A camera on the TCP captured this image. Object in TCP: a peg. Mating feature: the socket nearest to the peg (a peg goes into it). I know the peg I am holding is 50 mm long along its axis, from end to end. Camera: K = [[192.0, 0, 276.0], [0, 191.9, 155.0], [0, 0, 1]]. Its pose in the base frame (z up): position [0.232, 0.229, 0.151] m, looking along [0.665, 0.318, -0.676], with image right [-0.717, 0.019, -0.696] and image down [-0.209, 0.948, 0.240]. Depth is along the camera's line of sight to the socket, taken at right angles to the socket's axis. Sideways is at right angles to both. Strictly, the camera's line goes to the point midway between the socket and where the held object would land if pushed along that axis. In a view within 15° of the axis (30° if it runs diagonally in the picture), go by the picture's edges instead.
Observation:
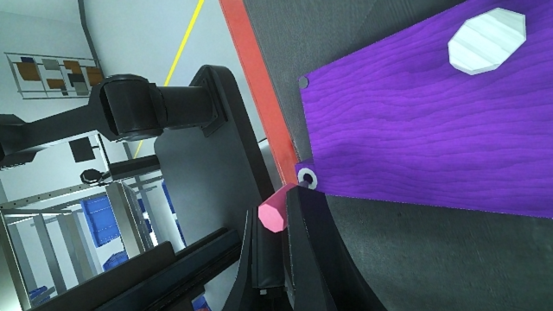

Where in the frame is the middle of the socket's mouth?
[307, 179]
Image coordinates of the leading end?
[306, 183]
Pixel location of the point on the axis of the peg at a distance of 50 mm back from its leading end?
[270, 218]
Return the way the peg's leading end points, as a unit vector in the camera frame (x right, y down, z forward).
[0.56, -0.32, 0.76]
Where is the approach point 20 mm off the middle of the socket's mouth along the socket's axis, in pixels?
[291, 187]
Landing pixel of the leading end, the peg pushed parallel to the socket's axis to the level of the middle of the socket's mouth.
[309, 181]
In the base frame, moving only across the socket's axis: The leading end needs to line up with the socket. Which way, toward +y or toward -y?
-y
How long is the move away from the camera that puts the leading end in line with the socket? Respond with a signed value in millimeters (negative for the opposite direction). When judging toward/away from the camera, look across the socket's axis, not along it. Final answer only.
0.6
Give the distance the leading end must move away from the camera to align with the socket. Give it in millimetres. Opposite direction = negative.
0.6
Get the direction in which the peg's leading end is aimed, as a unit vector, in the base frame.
[0.17, -0.05, -0.98]
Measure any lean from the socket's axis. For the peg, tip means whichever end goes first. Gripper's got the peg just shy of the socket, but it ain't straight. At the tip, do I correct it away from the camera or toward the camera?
Toward
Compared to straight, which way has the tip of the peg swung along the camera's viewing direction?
Away from the camera
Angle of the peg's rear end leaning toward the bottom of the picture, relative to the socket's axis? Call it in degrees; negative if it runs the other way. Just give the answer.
9
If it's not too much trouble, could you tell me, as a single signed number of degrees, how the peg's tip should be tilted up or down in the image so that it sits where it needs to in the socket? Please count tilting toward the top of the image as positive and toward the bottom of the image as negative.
-9°
